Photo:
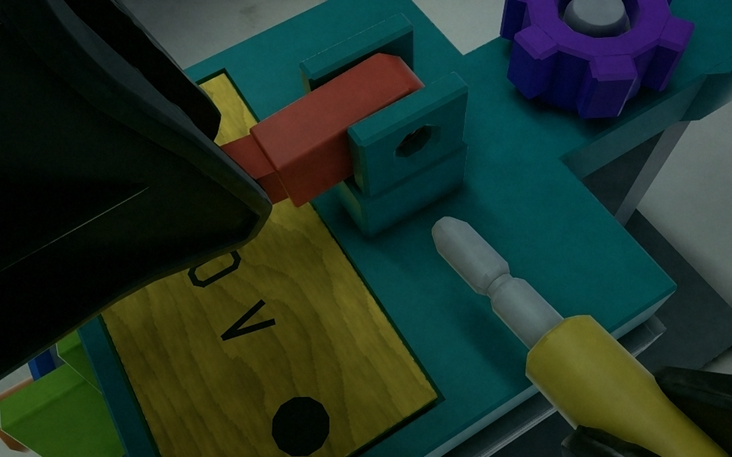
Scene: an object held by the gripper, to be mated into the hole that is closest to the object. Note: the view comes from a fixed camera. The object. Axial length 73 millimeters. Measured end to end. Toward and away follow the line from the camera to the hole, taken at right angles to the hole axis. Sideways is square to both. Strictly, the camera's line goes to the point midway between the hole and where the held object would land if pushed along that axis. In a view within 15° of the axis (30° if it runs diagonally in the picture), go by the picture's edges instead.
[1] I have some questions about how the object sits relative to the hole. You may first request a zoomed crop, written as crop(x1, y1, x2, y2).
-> crop(270, 20, 600, 350)
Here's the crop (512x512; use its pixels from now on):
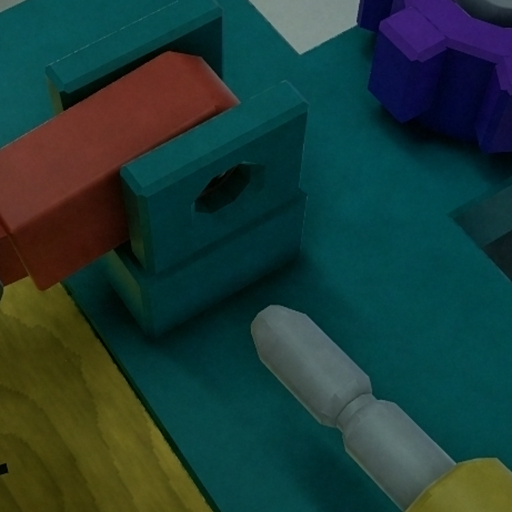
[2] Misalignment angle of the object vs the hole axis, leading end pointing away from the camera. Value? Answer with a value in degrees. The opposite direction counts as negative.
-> 5.5
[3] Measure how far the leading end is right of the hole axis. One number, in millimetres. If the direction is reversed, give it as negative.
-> -6.4
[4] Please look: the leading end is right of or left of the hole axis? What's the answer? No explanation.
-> left
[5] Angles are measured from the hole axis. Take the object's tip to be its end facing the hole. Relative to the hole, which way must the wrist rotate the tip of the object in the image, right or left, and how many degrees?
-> Right, 6.9 degrees
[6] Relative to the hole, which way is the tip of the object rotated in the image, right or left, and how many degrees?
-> Left, 6.9 degrees
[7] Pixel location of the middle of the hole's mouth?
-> [228, 194]
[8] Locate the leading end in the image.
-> [264, 318]
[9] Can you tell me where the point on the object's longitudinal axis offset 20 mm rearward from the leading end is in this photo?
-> [362, 419]
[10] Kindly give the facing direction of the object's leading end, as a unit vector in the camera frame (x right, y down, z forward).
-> [-0.56, -0.64, 0.52]
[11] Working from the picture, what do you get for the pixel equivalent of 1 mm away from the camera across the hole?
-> 3.3
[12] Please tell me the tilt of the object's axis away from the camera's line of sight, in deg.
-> 63.0
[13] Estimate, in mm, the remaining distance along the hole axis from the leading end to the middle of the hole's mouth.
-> 18.9 mm
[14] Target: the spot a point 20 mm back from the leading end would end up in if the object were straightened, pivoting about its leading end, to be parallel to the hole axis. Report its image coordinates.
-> [350, 434]
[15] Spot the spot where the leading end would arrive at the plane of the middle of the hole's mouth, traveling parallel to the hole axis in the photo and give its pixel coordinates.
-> [192, 221]
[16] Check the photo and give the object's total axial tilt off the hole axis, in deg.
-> 8.8
